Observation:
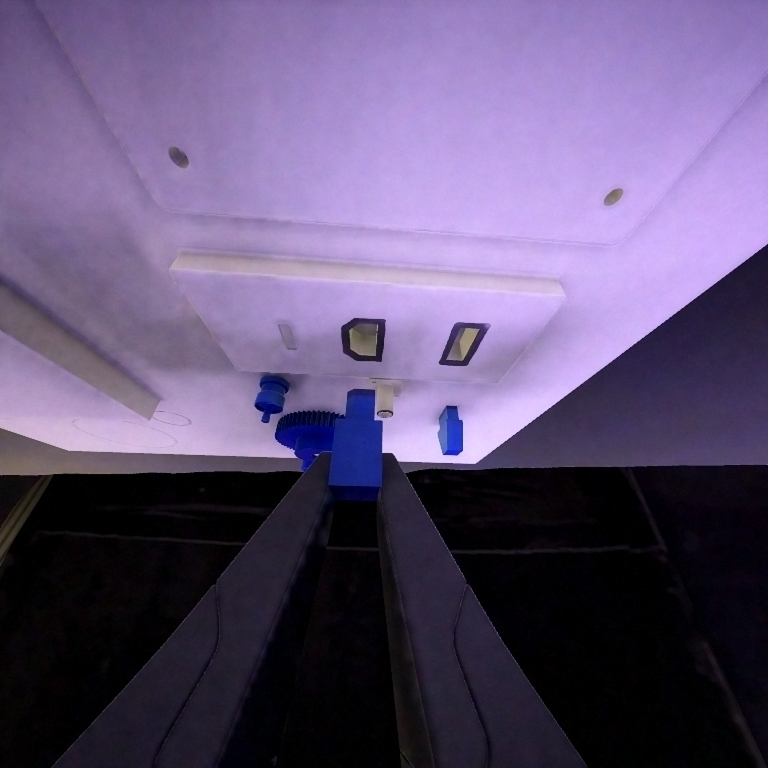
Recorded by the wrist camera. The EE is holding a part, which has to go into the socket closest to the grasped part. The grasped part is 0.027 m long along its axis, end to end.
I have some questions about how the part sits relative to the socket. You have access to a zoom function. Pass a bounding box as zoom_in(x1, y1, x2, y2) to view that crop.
zoom_in(240, 270, 490, 520)
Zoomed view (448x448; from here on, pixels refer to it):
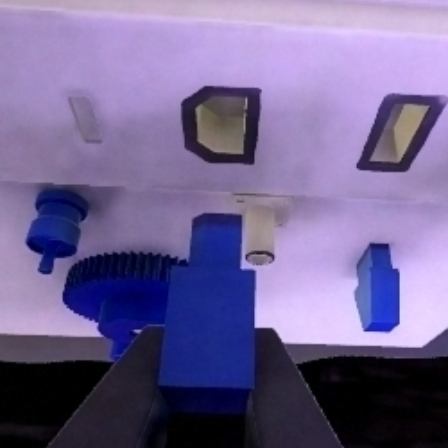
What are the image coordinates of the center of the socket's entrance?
(220, 128)
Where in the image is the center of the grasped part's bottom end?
(216, 237)
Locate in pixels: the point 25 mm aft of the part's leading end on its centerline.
(207, 389)
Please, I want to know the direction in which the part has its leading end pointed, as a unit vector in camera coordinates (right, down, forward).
[0.01, -0.85, 0.53]
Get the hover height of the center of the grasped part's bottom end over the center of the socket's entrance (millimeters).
26.4 mm
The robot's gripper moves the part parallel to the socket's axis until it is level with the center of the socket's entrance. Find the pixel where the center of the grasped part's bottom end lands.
(224, 122)
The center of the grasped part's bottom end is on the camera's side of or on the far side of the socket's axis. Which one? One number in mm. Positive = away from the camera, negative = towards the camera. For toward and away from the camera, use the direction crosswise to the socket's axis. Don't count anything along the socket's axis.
-2.0
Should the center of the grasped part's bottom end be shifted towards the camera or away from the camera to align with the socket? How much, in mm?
away, 2.0 mm
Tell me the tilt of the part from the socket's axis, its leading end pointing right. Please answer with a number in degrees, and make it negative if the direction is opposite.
0
